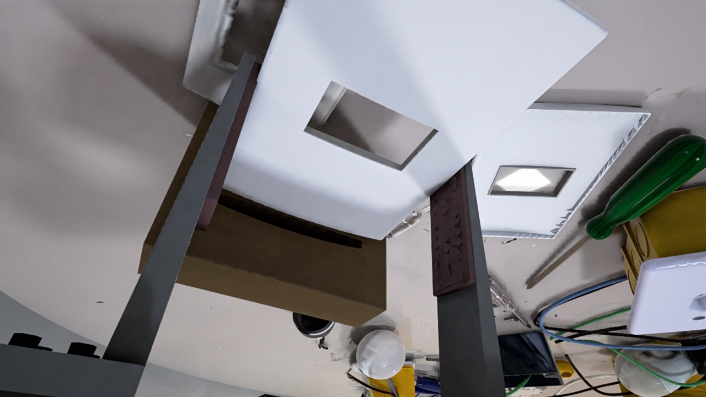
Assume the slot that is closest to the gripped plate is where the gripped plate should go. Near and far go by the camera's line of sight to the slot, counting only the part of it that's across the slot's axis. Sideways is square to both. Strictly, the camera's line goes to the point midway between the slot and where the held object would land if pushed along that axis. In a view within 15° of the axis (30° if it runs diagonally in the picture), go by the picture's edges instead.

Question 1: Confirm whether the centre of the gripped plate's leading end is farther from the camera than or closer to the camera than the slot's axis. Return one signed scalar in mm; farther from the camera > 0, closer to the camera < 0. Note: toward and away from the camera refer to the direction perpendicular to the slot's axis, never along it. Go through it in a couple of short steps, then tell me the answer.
Leading end at [305, 214], slot at [289, 223]
Gap along the axis ≈ 14.9 mm
Pushed straight in, it lands at [293, 230]
Its miss has a component of 2.7 px closer to the camera
Scale that way ≈ 1.69 px/mm
Offset = 2.7 / 1.69 = 1.6 mm
=> -1.6
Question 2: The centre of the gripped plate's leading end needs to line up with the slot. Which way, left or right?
Left
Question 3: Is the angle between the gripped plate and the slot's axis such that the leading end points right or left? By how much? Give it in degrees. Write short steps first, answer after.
Leading end at [305, 214]
50 mm back along its center line: [356, 144]
If it were straight, that would be at [359, 146]
The difference has a component of 3.0 px left
At about 2.76 px/mm, that's 3.0 / 2.76 = 1.1 mm
Its tail end leans asin(1.1 / 50) = 1° that way, so its leading end points right
=> Right, 1°
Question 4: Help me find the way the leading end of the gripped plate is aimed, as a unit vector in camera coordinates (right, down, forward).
[-0.46, 0.54, 0.71]
